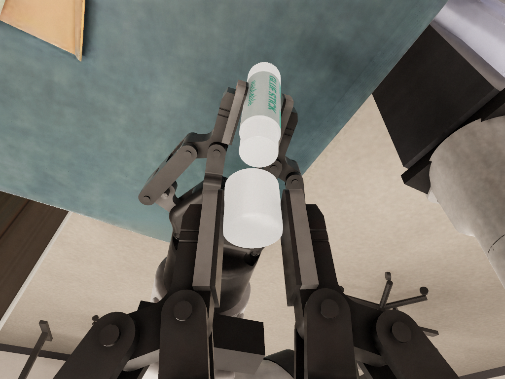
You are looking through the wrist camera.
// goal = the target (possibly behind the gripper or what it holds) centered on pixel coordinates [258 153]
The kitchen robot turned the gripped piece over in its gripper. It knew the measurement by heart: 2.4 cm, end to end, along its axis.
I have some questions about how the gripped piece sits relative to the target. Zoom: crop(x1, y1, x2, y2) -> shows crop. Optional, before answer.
crop(180, 80, 360, 260)
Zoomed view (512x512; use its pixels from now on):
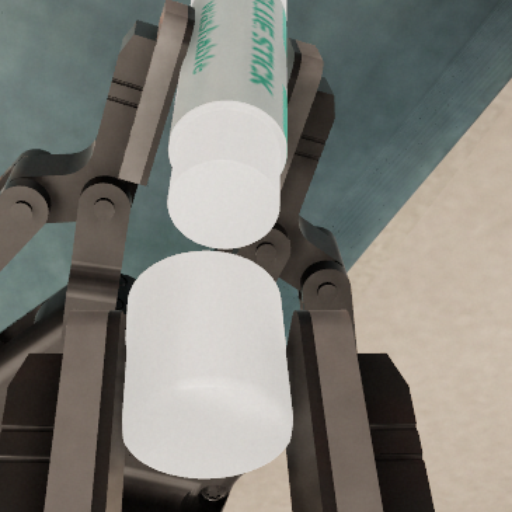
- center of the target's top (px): (223, 207)
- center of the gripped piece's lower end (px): (204, 305)
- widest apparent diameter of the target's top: 113 px
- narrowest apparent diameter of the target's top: 87 px
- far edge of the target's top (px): (219, 249)
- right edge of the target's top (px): (279, 212)
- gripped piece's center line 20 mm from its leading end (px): (207, 412)
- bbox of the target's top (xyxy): [166, 161, 279, 249]
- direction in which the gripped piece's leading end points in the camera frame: [-0.02, -0.74, 0.67]
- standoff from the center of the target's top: 28 mm
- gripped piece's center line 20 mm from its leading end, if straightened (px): (195, 409)
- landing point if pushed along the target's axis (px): (214, 190)
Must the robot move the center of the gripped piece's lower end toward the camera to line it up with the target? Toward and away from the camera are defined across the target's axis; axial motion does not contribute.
no
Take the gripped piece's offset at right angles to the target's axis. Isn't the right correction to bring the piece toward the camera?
No
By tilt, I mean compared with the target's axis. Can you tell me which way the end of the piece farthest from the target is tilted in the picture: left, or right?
Right
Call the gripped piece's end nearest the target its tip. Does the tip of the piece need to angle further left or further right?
Further right
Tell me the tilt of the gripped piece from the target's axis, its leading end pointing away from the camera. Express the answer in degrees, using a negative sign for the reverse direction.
-2
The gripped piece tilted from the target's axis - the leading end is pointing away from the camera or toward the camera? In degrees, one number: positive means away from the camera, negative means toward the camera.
-2
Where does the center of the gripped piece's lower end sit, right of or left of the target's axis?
left
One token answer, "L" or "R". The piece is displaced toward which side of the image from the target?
L
